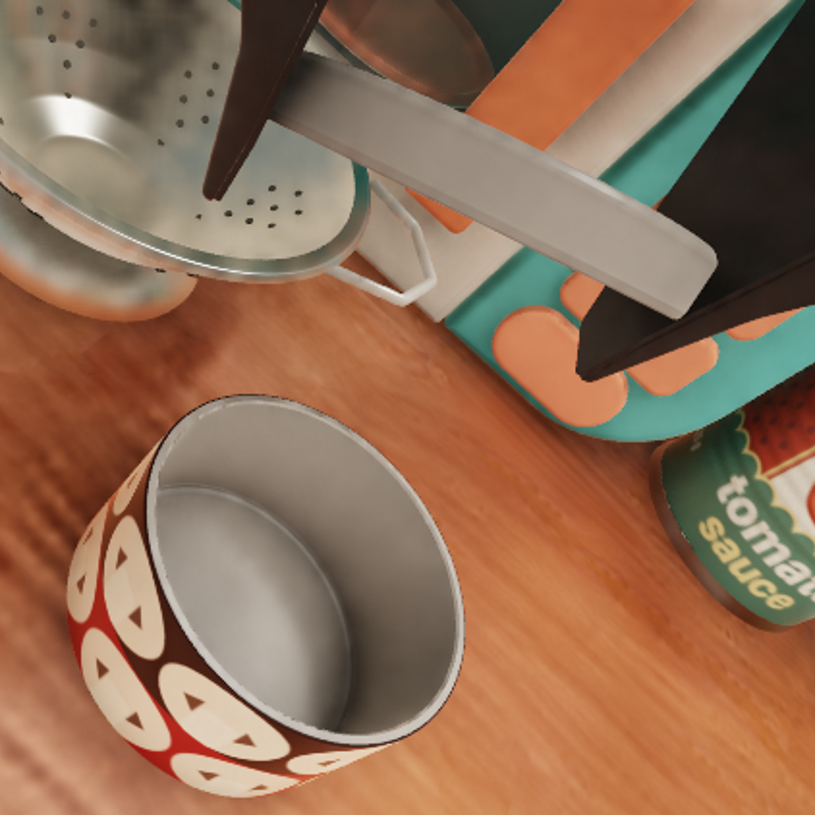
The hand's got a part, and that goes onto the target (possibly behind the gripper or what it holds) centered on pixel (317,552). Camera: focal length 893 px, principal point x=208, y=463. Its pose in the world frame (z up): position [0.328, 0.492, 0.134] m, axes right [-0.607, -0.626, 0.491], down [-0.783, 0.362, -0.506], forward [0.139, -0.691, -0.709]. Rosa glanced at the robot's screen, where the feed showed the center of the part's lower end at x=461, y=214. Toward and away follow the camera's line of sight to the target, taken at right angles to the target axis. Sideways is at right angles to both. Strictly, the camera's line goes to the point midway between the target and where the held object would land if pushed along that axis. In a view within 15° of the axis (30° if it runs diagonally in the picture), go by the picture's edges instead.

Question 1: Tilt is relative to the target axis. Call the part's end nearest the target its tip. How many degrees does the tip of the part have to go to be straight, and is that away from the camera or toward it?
21.8°, away from the camera
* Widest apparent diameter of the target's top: 394 px
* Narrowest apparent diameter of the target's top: 270 px
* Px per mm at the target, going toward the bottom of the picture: 6.2

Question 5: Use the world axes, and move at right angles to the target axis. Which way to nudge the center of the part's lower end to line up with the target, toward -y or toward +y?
+y
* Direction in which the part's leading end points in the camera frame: [-0.41, 0.84, 0.35]
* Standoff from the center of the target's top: 45.5 mm

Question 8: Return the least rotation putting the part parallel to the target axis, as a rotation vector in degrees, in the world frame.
[-19, -21, 0]

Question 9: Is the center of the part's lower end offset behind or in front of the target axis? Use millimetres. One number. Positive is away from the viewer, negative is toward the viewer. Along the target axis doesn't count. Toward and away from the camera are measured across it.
23.5

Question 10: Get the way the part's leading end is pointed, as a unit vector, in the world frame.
[-0.36, 0.32, -0.88]
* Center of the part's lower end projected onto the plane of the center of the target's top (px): x=290, y=389

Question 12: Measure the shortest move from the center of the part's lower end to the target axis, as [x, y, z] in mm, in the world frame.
[-26.3, 21.0, 0.0]
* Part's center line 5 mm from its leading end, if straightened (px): x=486, y=190
